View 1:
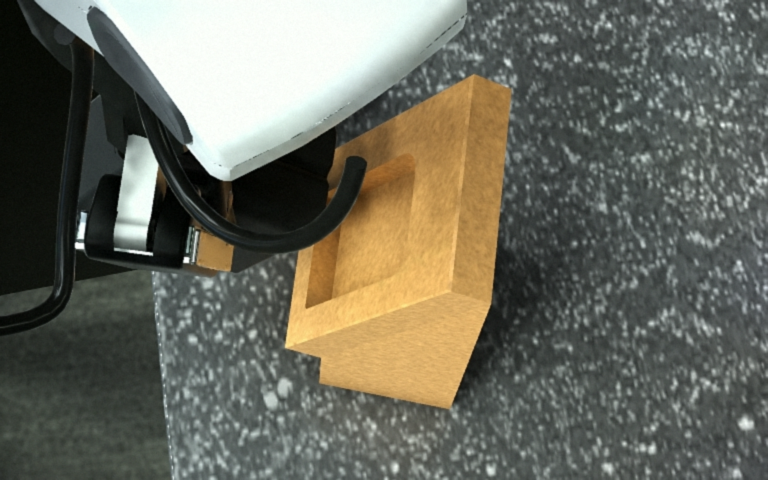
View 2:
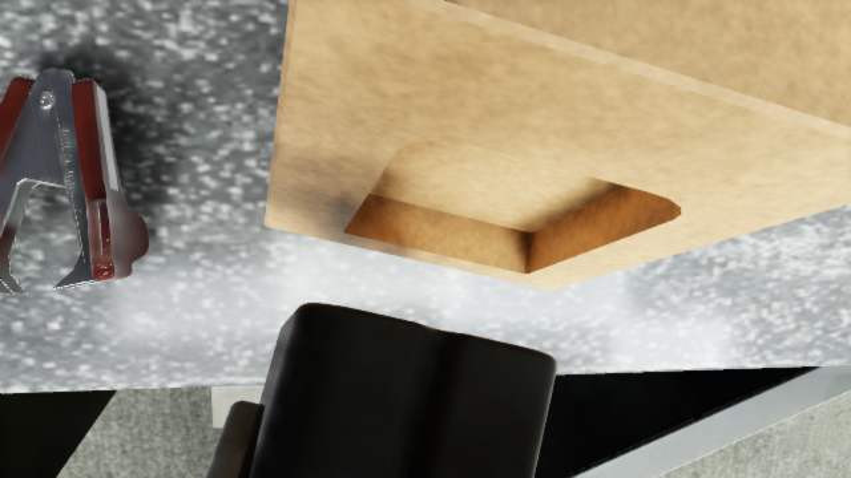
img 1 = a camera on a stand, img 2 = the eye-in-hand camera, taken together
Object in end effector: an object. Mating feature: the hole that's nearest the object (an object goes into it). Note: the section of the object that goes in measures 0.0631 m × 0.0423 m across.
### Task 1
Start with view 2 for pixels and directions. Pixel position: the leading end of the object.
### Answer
(399, 335)

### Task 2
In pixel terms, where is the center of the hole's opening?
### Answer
(485, 222)

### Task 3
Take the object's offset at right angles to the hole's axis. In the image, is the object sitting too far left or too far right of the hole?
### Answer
Left

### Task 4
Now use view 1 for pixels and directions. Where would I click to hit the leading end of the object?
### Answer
(288, 199)

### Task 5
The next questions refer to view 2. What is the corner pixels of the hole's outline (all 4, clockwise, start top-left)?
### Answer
(411, 128), (706, 207), (526, 274), (342, 232)

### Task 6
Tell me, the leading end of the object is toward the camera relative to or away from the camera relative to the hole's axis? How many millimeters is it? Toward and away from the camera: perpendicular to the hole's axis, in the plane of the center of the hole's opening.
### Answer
away, 11.4 mm

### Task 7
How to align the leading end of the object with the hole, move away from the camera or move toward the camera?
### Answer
toward

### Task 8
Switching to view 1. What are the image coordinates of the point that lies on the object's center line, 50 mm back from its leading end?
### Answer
(155, 153)

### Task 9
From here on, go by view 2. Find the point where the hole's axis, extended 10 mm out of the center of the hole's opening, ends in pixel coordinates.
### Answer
(477, 276)

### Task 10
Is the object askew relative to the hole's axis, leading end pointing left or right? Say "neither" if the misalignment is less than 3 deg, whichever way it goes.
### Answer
neither

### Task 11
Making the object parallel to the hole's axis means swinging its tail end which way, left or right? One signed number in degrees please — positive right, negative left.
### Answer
1

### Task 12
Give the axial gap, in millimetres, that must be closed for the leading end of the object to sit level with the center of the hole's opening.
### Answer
21.4 mm

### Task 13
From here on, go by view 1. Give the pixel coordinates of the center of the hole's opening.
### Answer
(359, 231)

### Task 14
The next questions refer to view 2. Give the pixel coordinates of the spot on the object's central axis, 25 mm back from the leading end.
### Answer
(371, 471)

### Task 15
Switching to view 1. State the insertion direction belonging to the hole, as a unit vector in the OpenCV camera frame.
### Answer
[0.84, 0.27, 0.47]

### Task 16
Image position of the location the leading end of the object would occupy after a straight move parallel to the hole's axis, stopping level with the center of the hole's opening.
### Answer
(341, 216)

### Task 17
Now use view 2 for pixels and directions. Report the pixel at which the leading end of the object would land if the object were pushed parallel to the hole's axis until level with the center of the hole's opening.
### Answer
(419, 228)

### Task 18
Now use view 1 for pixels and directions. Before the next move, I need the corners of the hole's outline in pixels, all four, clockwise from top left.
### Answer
(320, 195), (418, 146), (403, 272), (304, 309)

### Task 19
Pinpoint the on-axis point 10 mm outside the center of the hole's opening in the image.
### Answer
(334, 223)

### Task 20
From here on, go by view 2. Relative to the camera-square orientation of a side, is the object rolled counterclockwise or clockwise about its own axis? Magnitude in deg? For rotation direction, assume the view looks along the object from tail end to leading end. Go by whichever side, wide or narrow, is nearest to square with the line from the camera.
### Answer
clockwise, 12 deg
